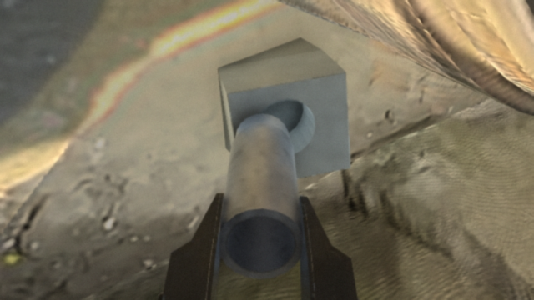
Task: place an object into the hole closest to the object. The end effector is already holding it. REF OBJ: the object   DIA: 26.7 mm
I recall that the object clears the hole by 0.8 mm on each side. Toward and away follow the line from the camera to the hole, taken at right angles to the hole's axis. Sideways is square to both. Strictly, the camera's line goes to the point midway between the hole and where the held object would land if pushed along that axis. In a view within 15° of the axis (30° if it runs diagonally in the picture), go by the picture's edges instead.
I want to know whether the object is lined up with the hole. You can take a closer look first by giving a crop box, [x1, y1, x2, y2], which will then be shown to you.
[190, 30, 450, 290]
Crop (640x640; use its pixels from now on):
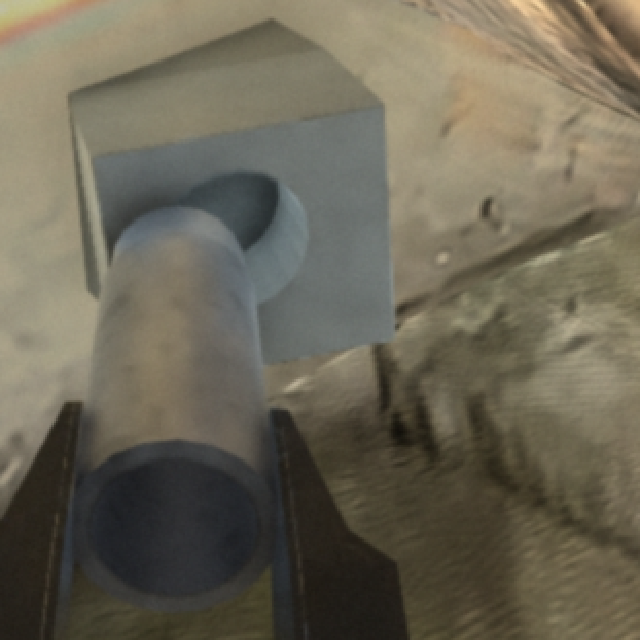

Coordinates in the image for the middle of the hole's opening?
(233, 242)

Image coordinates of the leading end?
(177, 267)

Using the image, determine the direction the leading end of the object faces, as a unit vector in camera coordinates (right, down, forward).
[0.00, -0.45, 0.90]

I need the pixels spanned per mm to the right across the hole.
5.4

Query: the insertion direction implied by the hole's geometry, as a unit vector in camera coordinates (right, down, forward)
[-0.19, -0.43, 0.88]

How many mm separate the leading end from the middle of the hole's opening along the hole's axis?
3.7 mm

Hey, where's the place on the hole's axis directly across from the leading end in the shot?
(238, 250)

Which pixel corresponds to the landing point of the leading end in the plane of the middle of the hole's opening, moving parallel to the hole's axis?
(174, 258)

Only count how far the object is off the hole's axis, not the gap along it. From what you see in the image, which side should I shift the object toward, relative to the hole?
The right

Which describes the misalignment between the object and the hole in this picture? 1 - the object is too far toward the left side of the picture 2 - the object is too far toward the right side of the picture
1
